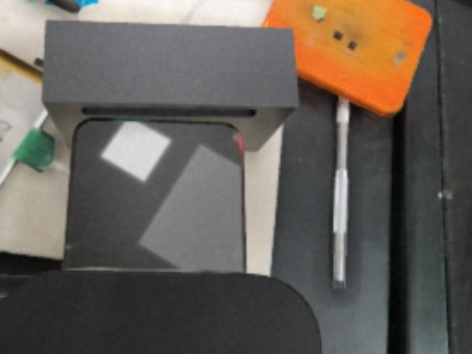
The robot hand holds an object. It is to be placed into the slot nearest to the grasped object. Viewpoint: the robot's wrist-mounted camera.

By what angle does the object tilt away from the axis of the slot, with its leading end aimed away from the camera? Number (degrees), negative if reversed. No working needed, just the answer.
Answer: +2
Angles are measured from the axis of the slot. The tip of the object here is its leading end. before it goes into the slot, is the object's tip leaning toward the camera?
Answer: no
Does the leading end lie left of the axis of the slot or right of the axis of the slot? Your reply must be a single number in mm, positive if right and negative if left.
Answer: -5.0
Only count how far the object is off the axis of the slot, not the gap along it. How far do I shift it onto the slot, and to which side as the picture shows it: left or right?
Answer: 5.0 mm to the right
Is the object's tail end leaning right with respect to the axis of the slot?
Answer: no
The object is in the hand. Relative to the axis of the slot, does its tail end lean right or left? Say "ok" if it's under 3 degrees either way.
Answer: ok
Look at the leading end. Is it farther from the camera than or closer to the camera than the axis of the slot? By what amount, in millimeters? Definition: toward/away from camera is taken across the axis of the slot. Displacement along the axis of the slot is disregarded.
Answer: Can't tell exactly from this view: probably between 5.0 mm closer and 5.0 mm farther. I'd look again from closer, or from another side.
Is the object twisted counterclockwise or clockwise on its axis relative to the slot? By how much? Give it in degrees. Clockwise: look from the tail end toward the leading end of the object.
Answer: counterclockwise, 1 degree
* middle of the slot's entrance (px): (170, 112)
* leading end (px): (159, 121)
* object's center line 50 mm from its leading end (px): (157, 229)
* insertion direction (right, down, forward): [-0.02, -0.97, 0.23]
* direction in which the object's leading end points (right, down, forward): [0.00, -0.96, 0.27]
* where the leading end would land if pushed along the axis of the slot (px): (159, 115)
